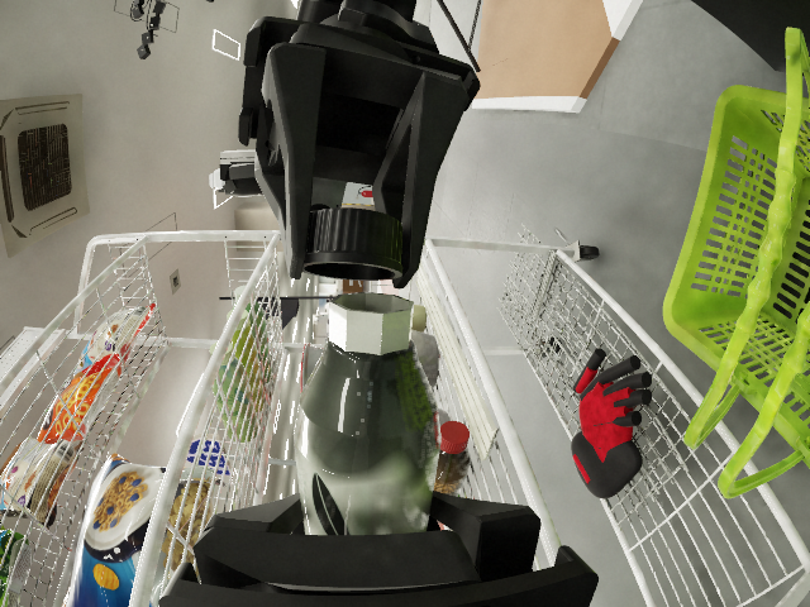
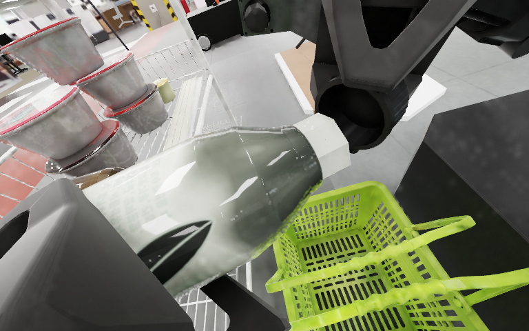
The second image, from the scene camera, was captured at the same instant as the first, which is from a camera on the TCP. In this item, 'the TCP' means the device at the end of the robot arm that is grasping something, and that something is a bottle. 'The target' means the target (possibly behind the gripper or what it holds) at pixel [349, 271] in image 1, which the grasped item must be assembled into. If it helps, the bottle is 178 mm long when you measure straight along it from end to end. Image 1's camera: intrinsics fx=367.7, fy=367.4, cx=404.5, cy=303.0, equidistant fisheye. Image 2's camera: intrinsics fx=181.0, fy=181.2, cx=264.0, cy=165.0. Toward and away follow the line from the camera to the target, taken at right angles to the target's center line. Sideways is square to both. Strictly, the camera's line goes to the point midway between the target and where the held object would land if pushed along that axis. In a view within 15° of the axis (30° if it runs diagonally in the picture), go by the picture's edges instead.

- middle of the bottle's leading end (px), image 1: (372, 301)
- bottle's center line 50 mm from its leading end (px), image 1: (367, 435)
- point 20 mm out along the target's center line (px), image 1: (346, 337)
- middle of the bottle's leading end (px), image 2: (330, 141)
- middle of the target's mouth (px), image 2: (347, 117)
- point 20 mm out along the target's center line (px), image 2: (316, 147)
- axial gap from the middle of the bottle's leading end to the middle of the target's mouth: 8.5 mm
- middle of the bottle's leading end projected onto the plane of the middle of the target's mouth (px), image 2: (341, 130)
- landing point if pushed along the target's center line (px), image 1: (374, 274)
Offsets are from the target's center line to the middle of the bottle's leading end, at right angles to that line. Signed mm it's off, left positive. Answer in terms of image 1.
-7.6 mm
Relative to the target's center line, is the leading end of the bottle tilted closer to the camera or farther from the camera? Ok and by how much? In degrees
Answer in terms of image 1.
closer, 20 degrees
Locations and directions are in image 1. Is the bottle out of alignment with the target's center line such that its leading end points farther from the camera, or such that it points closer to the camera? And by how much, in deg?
closer, 20 degrees
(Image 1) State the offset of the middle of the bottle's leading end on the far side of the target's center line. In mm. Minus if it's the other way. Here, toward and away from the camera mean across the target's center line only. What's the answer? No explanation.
2.2
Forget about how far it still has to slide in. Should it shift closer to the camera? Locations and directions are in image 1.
Yes
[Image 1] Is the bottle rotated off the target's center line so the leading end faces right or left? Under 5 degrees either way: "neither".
neither
